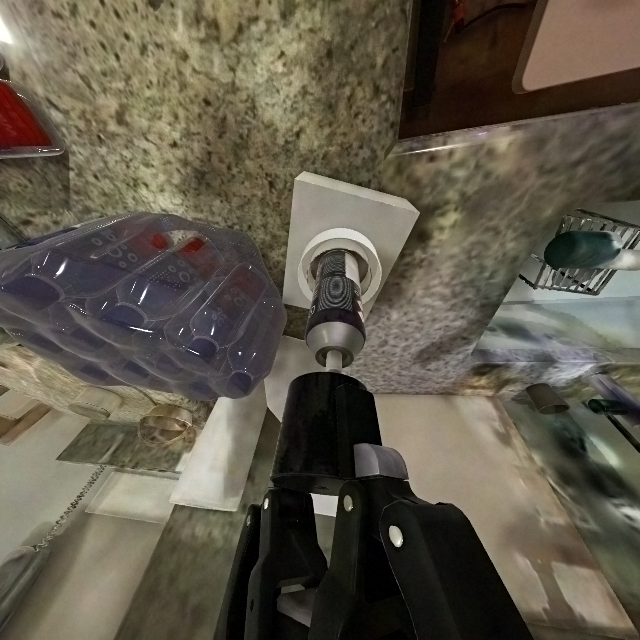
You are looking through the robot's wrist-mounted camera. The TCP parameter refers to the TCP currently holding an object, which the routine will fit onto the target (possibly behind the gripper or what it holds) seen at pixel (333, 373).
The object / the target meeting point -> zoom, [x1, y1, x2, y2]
[250, 350, 380, 480]
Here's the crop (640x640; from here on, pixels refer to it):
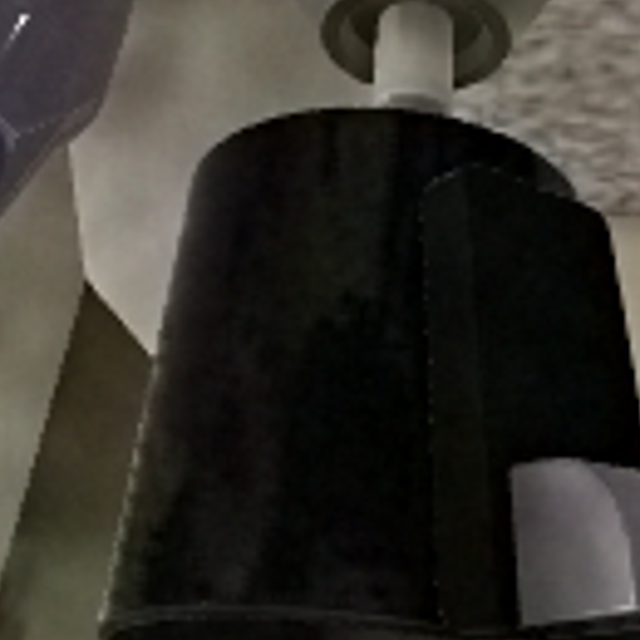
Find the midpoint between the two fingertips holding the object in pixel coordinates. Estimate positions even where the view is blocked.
(360, 252)
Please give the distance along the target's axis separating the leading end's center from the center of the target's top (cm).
1.7 cm
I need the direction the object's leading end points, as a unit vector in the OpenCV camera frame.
[0.09, -0.67, 0.74]
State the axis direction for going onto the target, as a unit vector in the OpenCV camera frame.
[0.09, -0.67, 0.73]
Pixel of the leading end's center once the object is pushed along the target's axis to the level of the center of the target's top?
(390, 105)
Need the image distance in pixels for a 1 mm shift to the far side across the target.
3.8
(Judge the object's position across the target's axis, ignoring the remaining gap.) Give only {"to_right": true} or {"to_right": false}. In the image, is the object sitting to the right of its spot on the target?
{"to_right": false}
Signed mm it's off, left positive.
3 mm
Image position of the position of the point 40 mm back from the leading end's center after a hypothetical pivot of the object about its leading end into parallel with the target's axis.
(361, 583)
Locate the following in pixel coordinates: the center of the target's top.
(411, 117)
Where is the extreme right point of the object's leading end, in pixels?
(581, 231)
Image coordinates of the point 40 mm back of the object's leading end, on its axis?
(361, 583)
